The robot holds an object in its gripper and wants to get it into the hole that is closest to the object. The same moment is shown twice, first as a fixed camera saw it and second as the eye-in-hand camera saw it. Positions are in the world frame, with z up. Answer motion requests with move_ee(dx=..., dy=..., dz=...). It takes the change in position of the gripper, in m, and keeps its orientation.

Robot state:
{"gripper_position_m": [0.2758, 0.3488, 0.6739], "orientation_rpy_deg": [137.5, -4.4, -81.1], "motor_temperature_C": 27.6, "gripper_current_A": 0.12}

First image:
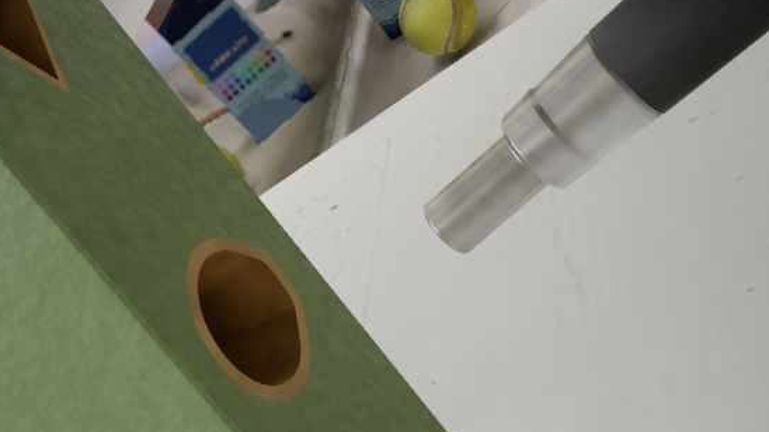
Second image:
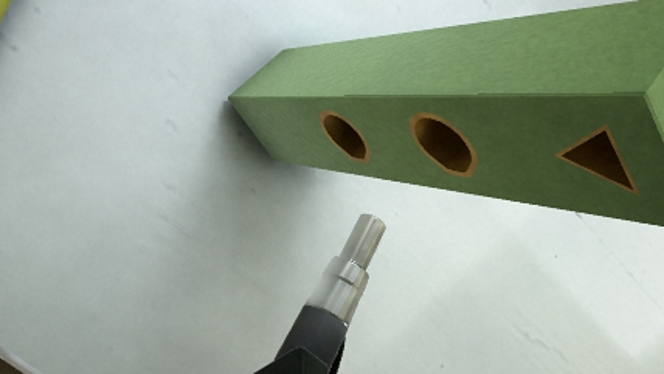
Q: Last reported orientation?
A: [137.5, -4.4, -81.1]
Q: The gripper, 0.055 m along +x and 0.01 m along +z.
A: move_ee(dx=0.0550, dy=0.0000, dz=0.0100)
